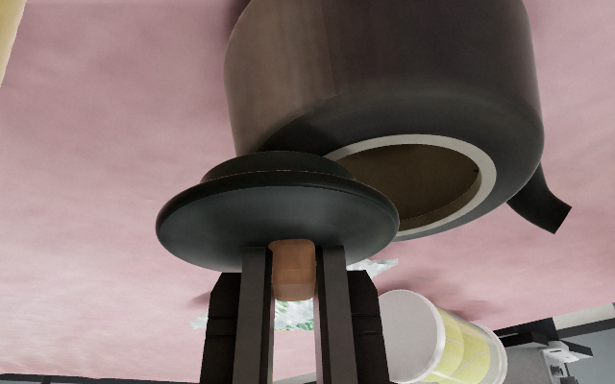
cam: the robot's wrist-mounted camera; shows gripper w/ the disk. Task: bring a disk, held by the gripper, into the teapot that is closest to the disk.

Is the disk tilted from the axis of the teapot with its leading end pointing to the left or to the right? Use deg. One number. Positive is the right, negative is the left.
0

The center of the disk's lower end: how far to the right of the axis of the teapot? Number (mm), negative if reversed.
-30.3

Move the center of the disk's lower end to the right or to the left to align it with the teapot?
Right

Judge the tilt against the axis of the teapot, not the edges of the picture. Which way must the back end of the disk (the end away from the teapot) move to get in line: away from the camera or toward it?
Toward it

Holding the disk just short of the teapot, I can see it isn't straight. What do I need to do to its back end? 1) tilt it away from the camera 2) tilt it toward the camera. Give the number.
2

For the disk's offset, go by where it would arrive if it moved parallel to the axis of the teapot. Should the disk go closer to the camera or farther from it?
Farther

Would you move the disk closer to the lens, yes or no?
No

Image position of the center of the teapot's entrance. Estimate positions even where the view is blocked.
x=389, y=197

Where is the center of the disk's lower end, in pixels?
x=278, y=193

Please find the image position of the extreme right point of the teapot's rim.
x=480, y=189

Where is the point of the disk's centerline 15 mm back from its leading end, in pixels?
x=279, y=246

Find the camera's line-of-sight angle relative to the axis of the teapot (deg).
62

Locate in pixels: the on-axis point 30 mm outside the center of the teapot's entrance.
x=405, y=300

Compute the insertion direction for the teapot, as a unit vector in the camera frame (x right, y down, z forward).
[-0.04, -0.86, 0.50]

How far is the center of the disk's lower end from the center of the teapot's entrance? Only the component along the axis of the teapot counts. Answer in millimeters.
2.3 mm

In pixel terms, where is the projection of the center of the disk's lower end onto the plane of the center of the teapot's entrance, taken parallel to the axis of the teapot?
x=278, y=186

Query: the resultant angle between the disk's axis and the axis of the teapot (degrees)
2
